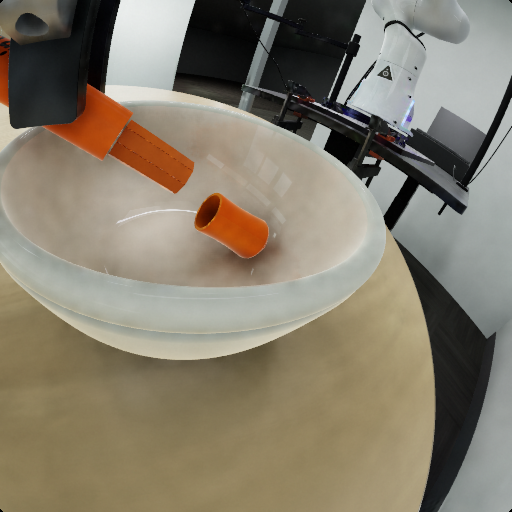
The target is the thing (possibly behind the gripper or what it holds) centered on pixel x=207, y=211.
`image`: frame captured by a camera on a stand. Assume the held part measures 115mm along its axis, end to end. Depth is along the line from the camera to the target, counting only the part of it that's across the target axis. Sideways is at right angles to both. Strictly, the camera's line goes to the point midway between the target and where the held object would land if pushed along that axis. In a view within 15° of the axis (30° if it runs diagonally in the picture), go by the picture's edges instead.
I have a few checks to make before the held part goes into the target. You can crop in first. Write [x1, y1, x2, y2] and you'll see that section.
[40, 50, 270, 280]
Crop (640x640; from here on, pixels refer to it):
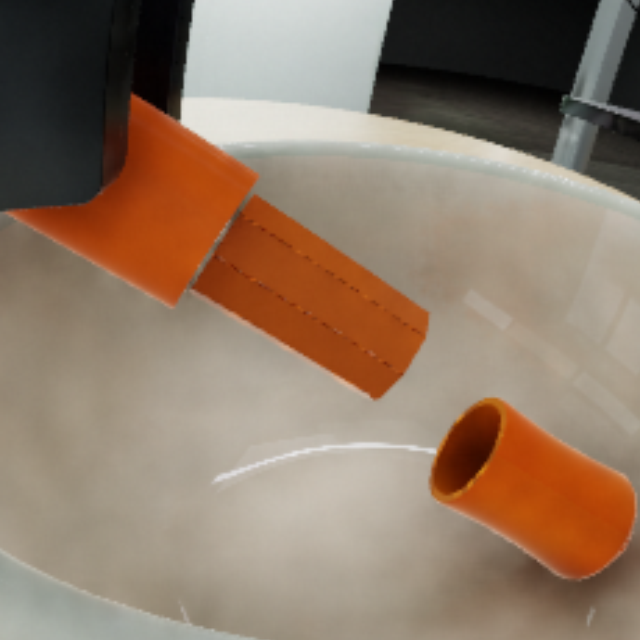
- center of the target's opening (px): (465, 448)
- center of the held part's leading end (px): (396, 355)
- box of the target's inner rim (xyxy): [434, 403, 500, 495]
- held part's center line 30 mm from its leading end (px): (194, 227)
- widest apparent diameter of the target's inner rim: 103 px
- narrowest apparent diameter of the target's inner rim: 45 px
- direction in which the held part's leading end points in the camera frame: [0.65, 0.37, 0.66]
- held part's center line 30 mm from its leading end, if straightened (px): (193, 229)
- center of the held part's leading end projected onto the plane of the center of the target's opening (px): (502, 424)
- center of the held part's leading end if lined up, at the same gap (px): (363, 386)
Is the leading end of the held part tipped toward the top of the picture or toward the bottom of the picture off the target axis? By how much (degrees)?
0°
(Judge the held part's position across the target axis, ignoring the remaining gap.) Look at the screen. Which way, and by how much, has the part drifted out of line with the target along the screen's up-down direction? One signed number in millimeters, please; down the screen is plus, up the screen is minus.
-6 mm
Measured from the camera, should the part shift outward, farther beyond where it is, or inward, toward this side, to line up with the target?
Outward
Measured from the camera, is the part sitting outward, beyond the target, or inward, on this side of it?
Inward
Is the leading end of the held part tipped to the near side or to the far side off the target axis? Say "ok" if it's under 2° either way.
ok
